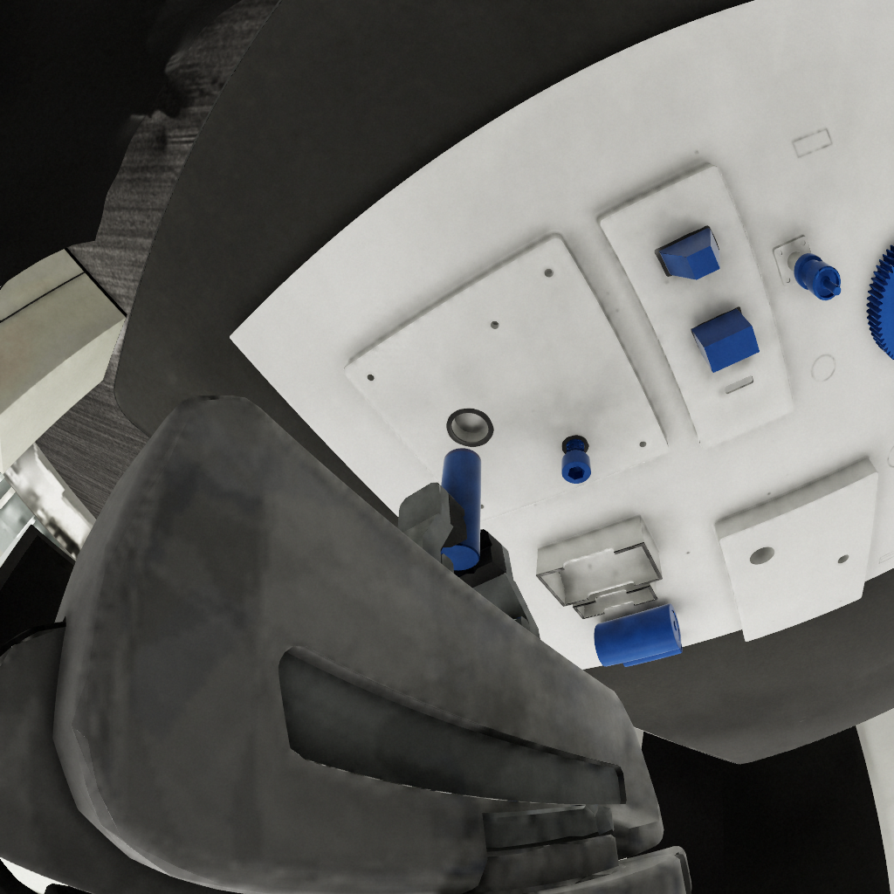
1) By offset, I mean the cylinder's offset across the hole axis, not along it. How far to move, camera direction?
2 mm toward the camera.
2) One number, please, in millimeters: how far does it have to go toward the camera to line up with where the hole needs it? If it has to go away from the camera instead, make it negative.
+2 mm
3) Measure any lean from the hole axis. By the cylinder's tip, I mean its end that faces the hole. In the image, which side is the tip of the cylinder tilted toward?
Left
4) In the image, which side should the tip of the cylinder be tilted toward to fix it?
Right
